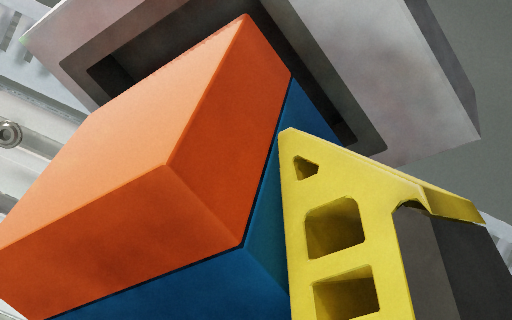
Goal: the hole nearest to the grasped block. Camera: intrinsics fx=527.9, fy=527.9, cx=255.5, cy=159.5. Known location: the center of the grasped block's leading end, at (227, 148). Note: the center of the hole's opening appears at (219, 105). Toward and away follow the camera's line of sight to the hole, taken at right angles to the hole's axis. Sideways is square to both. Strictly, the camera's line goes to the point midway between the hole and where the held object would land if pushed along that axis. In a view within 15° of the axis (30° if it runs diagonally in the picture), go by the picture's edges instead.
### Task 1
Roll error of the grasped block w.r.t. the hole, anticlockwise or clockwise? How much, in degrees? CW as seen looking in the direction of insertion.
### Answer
Anticlockwise, 1°

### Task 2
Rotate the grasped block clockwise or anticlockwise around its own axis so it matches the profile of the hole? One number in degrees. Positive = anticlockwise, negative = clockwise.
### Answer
-1

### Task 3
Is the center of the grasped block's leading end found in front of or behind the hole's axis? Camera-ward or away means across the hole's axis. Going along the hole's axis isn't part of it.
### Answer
Behind

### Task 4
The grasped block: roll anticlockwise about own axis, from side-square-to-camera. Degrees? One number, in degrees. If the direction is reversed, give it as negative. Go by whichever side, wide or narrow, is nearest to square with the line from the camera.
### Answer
-34

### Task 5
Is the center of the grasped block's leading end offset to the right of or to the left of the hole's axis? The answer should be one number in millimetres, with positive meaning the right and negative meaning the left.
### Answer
7

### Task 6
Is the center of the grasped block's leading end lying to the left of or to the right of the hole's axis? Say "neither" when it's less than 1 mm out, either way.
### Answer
Right

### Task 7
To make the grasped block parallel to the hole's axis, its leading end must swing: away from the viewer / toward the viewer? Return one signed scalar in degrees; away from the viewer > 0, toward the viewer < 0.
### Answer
-5

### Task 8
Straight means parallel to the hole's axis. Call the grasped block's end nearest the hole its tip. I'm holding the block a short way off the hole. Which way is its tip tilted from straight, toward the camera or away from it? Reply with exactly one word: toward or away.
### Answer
away
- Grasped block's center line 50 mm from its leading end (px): (167, 297)
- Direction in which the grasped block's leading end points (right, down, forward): [0.19, -0.60, 0.77]
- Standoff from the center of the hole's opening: 12 mm
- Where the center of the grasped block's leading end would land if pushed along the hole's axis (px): (238, 121)
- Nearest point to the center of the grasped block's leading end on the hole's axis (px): (207, 131)
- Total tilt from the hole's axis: 5°
